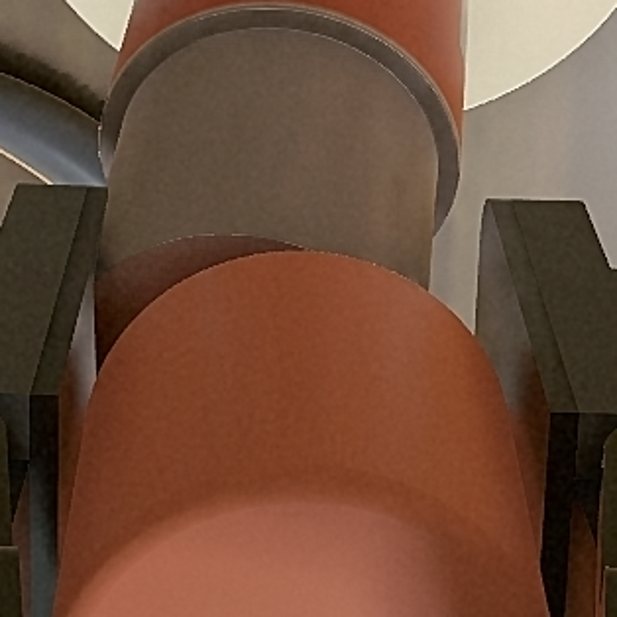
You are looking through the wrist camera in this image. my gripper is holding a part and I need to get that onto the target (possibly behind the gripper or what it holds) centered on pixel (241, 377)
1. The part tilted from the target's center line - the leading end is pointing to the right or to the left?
Left
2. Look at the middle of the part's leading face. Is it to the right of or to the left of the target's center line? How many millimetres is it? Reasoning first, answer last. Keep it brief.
Leading end at (296,448), target at (241,377)
Gap along the axis ≈ 6.2 mm
Pushed straight on, it lands at (305,381)
Its miss has a component of 64.7 px to the right
Scale that way ≈ 15.25 px/mm
Offset = 64.7 / 15.25 = 4.2 mm
So: Right, 4.2 mm
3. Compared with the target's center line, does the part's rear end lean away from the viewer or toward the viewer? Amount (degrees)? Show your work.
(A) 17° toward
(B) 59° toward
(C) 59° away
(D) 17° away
If it were straight, the part would be seen about 44° from end-on
It's seen about 27° from end-on
Its rear end leans 44 - 27 = 17° toward the viewer, so its leading end points away from the viewer
So: A
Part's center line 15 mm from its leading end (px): (298,573)
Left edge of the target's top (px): (60,348)
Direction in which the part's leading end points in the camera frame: [0.02, -0.27, 0.96]
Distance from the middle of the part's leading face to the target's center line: 4.3 mm
